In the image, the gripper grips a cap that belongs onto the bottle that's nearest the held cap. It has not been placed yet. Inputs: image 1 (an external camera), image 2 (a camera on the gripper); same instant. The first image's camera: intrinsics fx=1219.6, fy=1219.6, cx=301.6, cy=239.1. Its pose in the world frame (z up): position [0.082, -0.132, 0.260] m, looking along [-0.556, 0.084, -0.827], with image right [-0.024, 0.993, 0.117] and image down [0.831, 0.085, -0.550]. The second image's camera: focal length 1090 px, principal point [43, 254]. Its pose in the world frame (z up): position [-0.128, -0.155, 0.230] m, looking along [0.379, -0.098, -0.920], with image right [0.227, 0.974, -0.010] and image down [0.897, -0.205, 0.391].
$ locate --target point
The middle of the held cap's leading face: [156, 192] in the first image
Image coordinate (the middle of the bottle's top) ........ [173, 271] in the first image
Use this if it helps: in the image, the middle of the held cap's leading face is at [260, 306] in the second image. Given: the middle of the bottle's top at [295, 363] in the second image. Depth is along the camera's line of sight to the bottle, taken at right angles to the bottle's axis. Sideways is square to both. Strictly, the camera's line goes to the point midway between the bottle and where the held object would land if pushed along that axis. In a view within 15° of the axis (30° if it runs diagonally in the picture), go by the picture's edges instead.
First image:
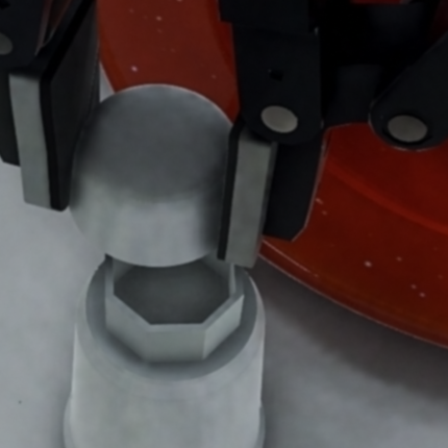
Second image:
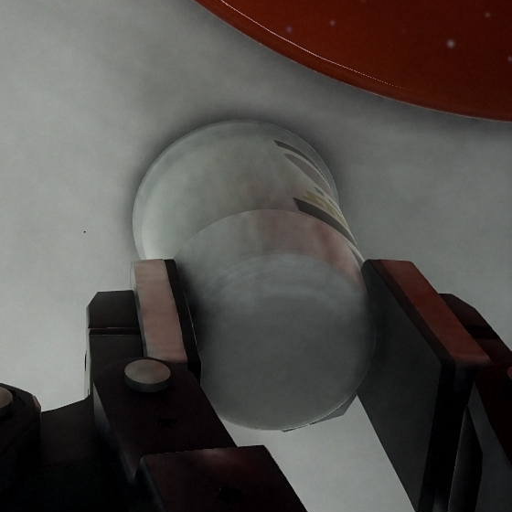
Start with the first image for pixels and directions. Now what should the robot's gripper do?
Shift the cap 3.7 mm right and 14.0 mm closer to the camera. Then push it straight on.
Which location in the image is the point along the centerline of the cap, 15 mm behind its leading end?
[158, 141]
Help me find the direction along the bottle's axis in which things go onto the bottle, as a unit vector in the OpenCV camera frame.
[-0.12, 0.55, 0.83]
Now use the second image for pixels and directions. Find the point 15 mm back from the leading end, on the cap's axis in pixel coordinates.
[278, 351]
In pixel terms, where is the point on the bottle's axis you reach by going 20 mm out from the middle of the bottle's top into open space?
[322, 428]
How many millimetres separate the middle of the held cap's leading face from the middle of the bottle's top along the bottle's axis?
4.5 mm
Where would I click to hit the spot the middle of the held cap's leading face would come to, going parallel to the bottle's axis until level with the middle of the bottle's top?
[255, 294]
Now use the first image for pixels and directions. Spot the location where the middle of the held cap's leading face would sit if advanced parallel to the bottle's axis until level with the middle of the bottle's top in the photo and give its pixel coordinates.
[156, 206]
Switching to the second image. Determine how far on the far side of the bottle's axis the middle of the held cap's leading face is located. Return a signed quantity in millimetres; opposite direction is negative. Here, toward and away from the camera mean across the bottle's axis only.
-14.4
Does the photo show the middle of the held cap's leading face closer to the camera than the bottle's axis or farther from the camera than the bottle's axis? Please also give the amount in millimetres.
Closer, 14.4 mm
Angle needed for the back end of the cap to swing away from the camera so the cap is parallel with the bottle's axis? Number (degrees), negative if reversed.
0
